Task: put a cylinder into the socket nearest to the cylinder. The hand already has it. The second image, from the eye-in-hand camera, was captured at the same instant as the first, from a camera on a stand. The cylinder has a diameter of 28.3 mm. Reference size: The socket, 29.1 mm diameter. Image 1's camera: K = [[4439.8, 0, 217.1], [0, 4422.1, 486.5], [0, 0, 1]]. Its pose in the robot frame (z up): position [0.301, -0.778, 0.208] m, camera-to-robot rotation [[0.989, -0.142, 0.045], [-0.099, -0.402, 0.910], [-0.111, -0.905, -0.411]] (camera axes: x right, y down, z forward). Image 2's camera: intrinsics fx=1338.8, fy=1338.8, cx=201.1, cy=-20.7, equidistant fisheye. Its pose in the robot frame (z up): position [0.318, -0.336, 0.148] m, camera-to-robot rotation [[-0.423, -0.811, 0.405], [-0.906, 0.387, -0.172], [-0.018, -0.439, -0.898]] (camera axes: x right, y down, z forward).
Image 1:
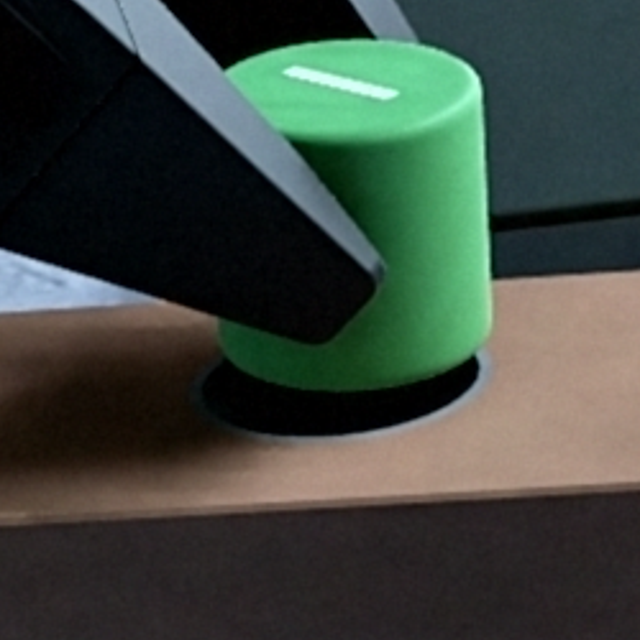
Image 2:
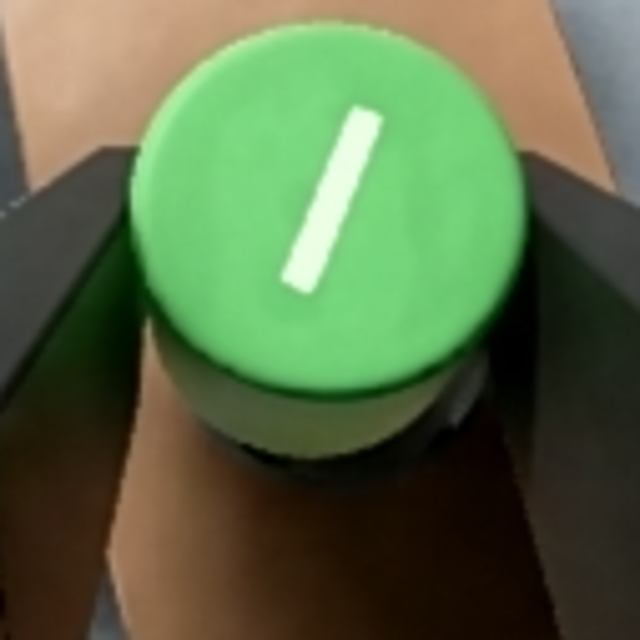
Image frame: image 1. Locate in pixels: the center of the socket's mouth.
[340, 379]

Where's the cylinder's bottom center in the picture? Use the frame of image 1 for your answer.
[355, 339]

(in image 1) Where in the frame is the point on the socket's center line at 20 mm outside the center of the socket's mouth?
[320, 200]

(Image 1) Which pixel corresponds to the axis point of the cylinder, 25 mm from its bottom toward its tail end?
[341, 115]

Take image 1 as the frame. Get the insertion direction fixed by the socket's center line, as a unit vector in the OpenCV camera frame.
[0.11, 0.90, 0.41]

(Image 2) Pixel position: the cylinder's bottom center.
[307, 302]

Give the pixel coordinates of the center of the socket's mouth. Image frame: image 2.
[337, 321]

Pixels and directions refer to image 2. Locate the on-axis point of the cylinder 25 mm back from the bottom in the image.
[329, 213]

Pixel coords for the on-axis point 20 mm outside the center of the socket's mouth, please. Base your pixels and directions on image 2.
[357, 270]

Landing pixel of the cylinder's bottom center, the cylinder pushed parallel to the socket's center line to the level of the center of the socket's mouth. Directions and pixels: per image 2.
[305, 310]

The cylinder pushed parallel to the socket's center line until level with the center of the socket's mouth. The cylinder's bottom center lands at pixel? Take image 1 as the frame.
[358, 368]

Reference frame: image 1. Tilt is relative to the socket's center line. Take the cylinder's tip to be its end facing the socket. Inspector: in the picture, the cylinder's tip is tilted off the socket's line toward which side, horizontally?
Left

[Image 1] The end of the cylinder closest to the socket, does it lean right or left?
It leans left.

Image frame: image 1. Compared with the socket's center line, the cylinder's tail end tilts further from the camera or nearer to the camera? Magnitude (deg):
nearer, 1.3°

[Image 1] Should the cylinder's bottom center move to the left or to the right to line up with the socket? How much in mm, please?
left, 2.0 mm

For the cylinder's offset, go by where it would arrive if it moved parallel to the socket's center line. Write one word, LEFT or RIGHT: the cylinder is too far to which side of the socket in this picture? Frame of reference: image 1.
RIGHT

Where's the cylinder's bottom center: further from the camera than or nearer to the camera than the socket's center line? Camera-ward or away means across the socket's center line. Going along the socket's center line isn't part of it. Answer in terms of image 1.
further

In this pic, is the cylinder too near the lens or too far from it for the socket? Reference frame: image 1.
Too far
